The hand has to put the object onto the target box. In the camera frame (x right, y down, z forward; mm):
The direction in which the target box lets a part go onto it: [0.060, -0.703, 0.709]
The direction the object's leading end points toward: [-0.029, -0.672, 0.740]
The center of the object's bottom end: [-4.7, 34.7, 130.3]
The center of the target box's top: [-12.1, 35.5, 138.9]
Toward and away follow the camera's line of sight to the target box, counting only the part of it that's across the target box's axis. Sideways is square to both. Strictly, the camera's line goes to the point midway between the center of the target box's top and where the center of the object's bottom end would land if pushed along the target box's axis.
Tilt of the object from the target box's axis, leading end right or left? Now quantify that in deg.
5 degrees left
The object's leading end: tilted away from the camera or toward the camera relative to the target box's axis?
away
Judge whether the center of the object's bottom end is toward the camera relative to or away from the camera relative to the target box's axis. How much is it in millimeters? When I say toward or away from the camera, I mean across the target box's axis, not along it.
7 mm toward
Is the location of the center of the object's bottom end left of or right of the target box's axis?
right
